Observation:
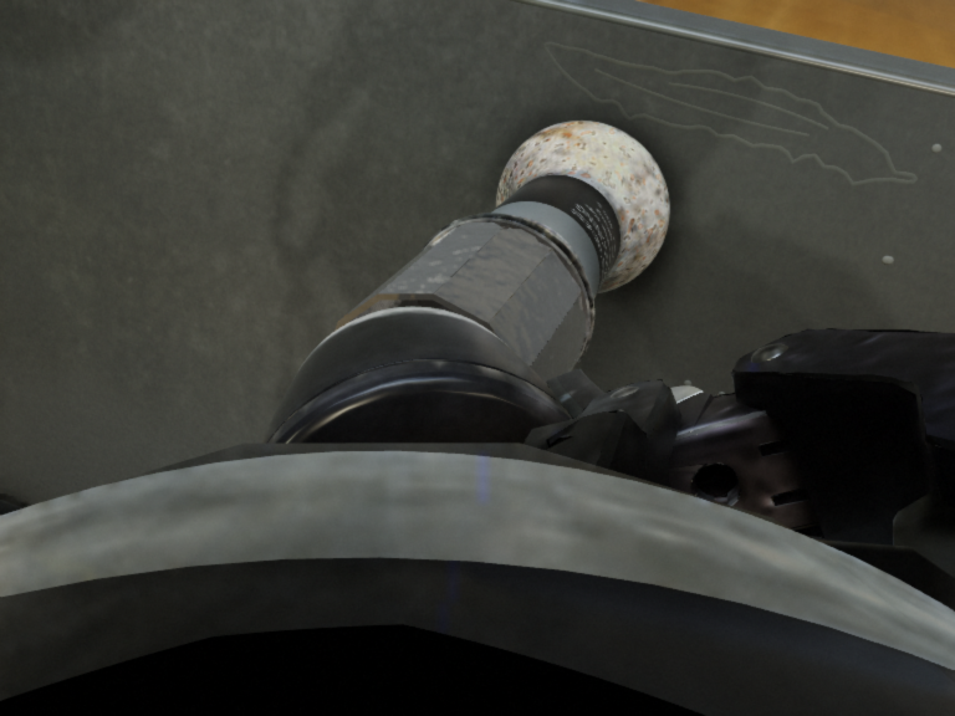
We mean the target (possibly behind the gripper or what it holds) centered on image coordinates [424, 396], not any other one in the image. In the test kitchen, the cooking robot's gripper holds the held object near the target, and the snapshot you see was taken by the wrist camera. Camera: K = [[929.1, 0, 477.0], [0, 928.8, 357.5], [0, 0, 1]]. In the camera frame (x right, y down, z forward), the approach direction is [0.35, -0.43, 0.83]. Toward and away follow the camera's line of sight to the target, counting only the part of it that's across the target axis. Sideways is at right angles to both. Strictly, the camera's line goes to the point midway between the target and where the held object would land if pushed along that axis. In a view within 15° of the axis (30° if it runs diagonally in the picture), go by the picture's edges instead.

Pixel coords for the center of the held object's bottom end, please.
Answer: (411, 425)

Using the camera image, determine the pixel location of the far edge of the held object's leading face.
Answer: (347, 522)

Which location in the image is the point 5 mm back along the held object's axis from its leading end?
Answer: (412, 435)

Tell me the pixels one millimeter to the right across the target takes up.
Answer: 4.6

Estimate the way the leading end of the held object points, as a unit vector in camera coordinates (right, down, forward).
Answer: [-0.12, -0.33, 0.93]

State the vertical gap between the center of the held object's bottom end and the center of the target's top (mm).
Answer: 16 mm

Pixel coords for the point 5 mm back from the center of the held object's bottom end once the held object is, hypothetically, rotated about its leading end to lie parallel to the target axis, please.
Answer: (401, 438)

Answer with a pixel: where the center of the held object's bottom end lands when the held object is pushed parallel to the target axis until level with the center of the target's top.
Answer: (442, 388)

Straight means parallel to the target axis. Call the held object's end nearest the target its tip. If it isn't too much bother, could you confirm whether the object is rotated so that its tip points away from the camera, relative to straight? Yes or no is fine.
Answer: Yes

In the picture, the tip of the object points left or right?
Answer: left

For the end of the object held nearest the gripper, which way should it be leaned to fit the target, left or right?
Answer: left

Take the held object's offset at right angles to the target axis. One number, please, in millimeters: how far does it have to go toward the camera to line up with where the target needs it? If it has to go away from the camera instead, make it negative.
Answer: -5 mm

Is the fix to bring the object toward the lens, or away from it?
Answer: Away from the lens, 5 mm.
